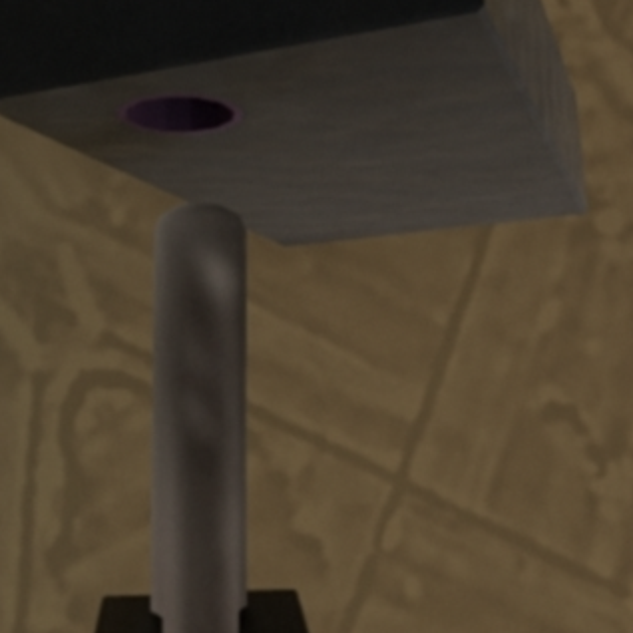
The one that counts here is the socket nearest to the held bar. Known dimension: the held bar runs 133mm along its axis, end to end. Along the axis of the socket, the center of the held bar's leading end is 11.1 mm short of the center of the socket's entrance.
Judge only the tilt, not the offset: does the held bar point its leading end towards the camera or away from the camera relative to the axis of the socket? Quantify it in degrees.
7° towards
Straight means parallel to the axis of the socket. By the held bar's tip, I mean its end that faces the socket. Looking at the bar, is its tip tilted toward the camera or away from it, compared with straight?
toward
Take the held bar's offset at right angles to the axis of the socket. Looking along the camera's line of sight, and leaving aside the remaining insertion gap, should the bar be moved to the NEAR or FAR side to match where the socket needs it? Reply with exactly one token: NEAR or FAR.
NEAR
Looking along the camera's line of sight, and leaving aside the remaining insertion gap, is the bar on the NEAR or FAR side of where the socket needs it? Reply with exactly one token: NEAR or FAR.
FAR
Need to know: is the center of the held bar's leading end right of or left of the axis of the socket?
Right
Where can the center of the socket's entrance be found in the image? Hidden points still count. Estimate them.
(180, 115)
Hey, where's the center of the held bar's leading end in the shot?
(199, 202)
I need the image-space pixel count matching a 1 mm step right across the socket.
7.7
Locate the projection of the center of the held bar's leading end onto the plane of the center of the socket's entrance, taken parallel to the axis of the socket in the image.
(198, 121)
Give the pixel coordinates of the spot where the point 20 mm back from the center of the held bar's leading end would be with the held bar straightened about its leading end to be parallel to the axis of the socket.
(201, 355)
